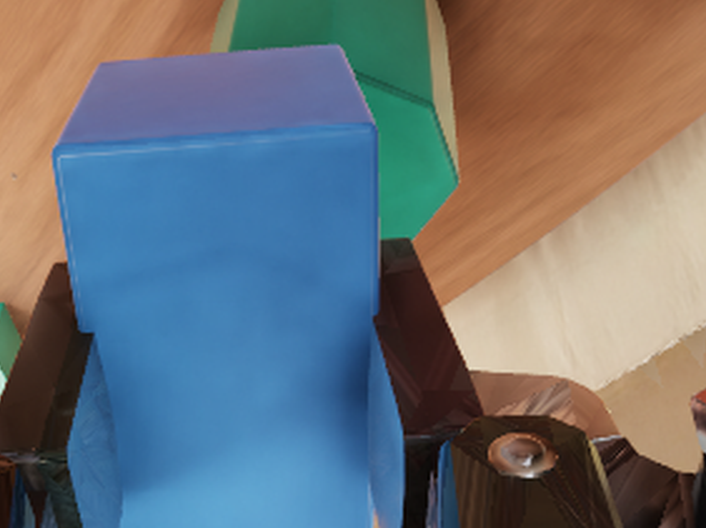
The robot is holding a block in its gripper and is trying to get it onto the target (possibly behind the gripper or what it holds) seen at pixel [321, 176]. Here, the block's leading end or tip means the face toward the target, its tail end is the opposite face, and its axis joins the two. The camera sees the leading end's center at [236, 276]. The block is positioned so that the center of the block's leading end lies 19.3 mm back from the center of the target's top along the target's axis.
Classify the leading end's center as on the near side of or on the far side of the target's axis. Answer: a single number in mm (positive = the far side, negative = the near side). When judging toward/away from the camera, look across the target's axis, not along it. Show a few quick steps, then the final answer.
Leading end at [236, 276], target at [321, 176]
Gap along the axis ≈ 19.3 mm
Pushed straight on, it lands at [253, 172]
Its miss has a component of 3.5 px to the far side
Scale that way ≈ 5.0 px/mm
Offset = 3.5 / 5.0 = 0.7 mm
=> 0.7

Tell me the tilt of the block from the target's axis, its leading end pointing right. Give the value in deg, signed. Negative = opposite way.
-6

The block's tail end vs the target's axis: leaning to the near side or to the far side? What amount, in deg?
near side, 23 degrees

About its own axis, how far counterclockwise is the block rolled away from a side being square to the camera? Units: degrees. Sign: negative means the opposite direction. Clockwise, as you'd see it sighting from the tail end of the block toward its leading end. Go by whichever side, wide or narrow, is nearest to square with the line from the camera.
3
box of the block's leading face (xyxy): [95, 41, 349, 459]
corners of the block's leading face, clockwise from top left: [95, 59], [342, 41], [349, 447], [150, 459]
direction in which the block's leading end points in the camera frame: [0.03, -0.32, 0.95]
